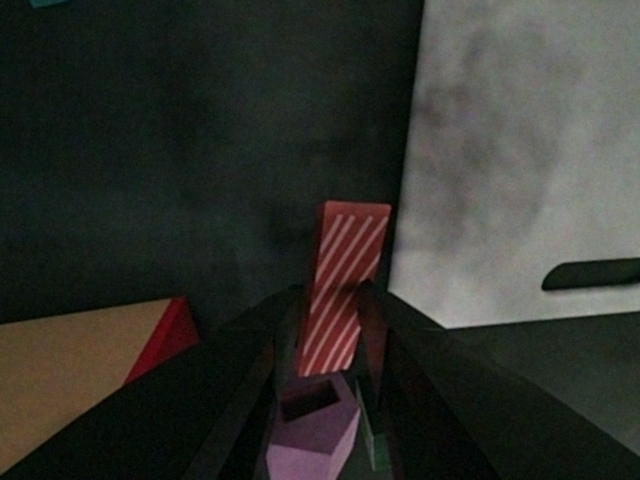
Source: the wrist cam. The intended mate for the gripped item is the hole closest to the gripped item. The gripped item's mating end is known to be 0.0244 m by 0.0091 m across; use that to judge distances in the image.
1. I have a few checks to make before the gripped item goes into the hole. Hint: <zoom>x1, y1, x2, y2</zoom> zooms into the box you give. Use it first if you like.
<zoom>220, 180, 520, 480</zoom>
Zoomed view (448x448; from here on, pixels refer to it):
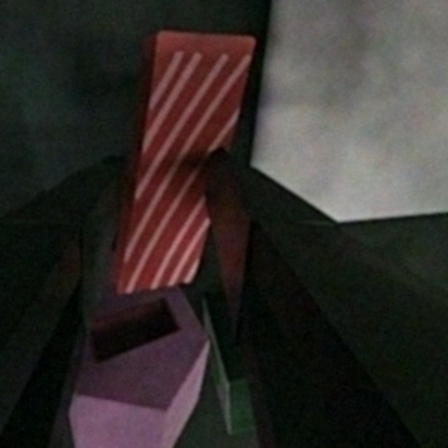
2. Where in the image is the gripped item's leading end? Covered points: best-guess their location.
[152, 276]
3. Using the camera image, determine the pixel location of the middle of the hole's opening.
[133, 327]
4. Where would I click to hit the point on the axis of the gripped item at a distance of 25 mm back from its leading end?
[164, 215]
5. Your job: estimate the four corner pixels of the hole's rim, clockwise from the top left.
[88, 324], [163, 298], [178, 330], [98, 361]
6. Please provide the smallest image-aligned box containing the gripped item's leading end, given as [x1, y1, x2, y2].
[111, 259, 192, 296]
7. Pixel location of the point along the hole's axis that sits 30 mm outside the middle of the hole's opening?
[139, 260]
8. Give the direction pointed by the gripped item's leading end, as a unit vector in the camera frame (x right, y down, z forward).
[-0.14, 0.91, 0.40]
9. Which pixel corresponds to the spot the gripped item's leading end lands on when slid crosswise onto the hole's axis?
[137, 279]
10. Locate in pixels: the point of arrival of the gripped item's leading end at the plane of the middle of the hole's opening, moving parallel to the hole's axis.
[147, 324]
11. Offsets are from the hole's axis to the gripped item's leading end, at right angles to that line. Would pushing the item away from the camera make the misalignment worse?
Yes
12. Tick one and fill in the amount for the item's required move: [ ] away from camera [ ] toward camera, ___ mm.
Toward camera, 1.7 mm
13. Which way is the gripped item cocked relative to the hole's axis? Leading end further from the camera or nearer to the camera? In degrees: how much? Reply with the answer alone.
1° further
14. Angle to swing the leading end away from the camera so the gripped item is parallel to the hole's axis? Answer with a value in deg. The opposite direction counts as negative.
-1
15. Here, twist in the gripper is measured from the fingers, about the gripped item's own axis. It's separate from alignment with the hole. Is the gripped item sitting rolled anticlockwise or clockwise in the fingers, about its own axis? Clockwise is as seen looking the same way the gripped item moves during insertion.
Anticlockwise
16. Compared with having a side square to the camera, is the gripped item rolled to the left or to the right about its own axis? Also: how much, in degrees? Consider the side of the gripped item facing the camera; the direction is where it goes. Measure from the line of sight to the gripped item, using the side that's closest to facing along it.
28° right
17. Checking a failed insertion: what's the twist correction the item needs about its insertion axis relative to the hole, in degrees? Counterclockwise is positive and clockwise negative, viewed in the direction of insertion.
6°
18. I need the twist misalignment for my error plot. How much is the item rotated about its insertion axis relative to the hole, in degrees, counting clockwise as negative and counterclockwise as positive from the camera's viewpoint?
-6°
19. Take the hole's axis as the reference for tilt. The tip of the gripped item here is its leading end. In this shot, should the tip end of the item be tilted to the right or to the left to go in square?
It should be tilted to the right.
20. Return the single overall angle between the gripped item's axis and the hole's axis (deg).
4
